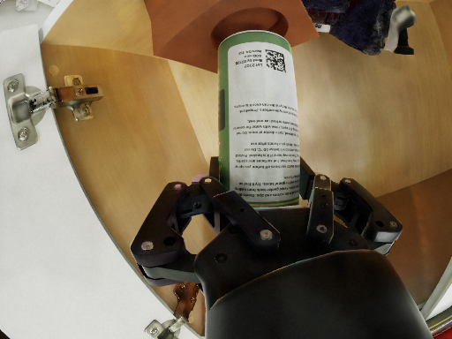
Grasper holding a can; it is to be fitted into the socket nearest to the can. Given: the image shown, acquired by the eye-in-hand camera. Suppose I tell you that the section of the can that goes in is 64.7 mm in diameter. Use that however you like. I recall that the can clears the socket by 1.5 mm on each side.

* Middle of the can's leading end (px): (254, 49)
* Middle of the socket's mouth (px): (250, 34)
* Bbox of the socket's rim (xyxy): [210, 7, 288, 54]
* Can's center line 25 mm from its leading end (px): (256, 73)
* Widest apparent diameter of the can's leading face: 72 px
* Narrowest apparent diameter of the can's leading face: 37 px
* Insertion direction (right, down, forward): [-0.21, -0.98, -0.02]
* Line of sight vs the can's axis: 58°
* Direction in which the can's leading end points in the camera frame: [-0.01, -1.00, -0.04]
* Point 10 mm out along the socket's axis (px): (253, 43)
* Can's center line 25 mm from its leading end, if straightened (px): (261, 73)
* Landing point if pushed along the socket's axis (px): (252, 42)
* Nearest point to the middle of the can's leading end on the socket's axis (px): (252, 41)
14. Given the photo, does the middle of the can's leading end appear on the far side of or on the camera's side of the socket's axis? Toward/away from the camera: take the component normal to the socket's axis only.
Far side
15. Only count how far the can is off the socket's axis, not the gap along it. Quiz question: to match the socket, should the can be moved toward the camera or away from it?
Toward it
